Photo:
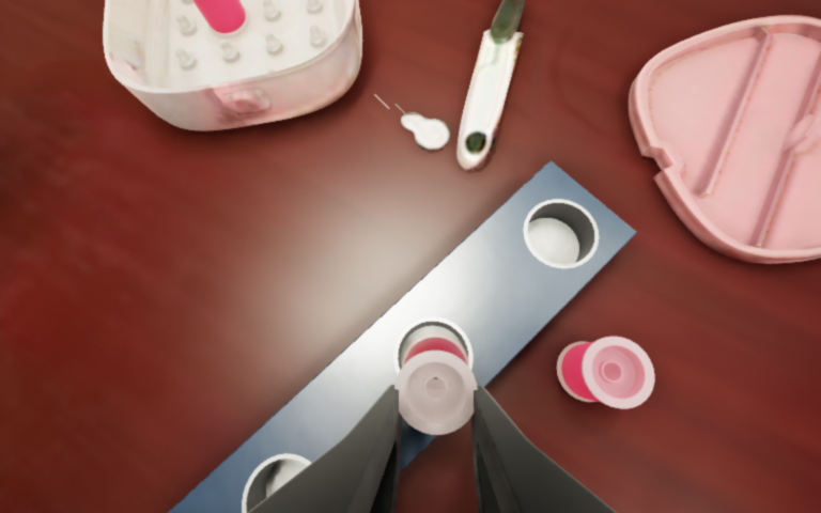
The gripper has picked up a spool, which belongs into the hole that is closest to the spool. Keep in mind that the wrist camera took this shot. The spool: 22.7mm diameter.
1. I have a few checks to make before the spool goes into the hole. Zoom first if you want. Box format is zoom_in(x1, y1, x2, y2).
zoom_in(360, 300, 510, 450)
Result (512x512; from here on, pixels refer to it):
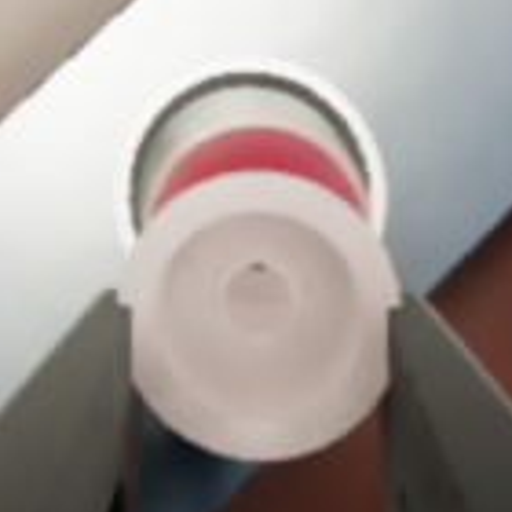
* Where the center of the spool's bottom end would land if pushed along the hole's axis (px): x=256, y=222
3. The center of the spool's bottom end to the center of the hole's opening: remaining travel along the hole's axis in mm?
Unclear when looking along the axis: about 0 to 15 mm. A side view would settle it.
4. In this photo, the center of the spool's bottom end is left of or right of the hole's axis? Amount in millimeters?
Right, 0.7 mm
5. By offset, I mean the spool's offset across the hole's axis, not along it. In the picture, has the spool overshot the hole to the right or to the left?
It has overshot to the right.
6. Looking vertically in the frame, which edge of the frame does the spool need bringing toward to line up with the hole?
The top edge
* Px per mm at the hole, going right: 9.6
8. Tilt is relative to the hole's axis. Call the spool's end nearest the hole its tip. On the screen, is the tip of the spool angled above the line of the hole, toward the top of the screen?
Yes
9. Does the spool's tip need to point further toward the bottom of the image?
Yes
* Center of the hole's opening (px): x=249, y=193
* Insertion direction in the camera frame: [0.05, 0.28, 0.96]
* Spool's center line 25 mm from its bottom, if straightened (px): x=261, y=220
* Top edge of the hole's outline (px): x=247, y=70
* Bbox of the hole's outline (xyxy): [128, 70, 371, 321]
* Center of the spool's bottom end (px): x=257, y=222
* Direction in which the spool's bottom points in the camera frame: [0.06, 0.01, 1.00]
